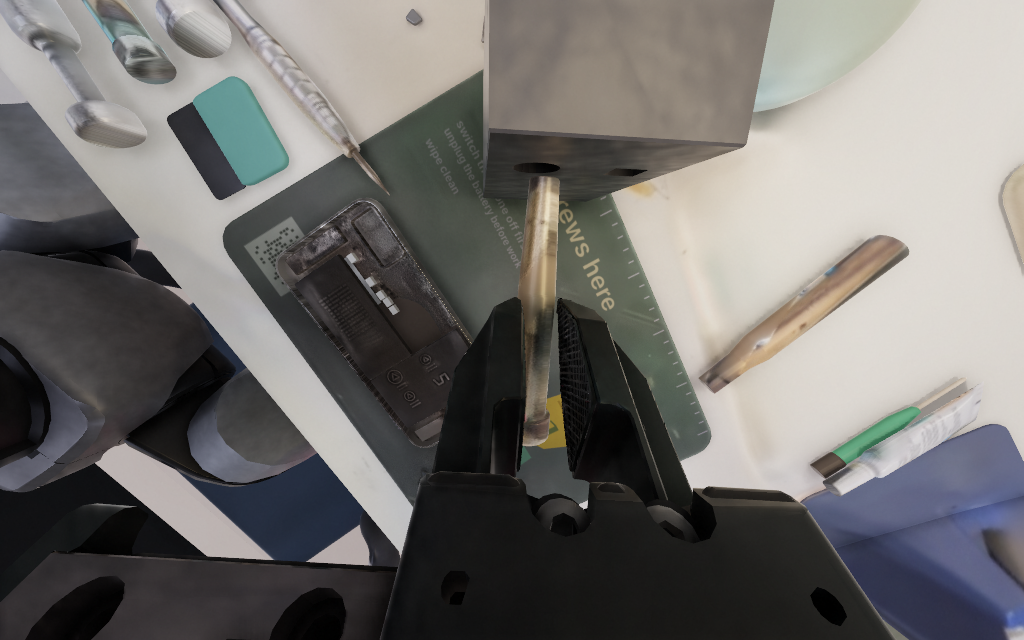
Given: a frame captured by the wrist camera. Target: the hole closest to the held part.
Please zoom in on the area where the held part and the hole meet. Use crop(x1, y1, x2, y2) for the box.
crop(460, 120, 630, 290)
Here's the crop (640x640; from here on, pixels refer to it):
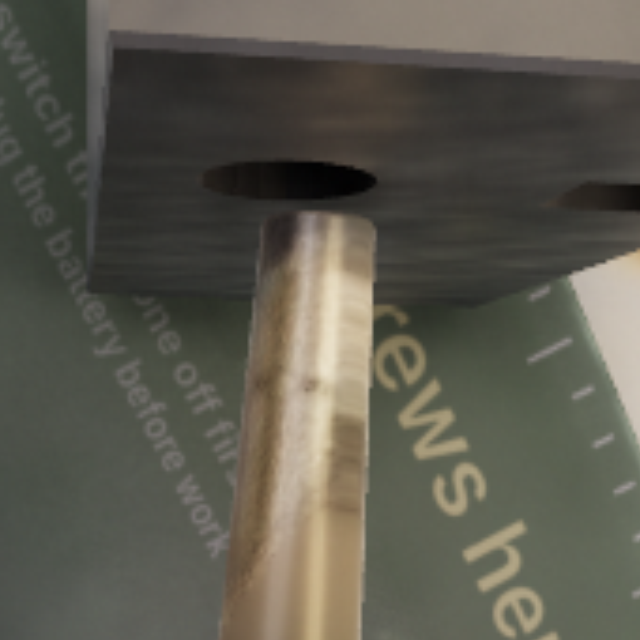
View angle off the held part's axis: 79°
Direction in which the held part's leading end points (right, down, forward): [0.05, -0.97, -0.24]
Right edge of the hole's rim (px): [377, 182]
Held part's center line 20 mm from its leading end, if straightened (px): [306, 476]

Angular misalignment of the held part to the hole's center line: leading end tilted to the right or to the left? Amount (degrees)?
1° right

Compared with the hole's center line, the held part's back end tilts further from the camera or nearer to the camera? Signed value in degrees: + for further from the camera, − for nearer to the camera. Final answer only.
-1
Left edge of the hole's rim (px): [196, 181]
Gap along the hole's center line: 2.6 mm
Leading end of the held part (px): [318, 221]
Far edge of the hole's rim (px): [286, 200]
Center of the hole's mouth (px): [286, 181]
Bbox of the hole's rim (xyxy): [196, 160, 376, 200]
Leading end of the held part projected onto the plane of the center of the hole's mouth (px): [320, 186]
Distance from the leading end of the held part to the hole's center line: 3.1 mm
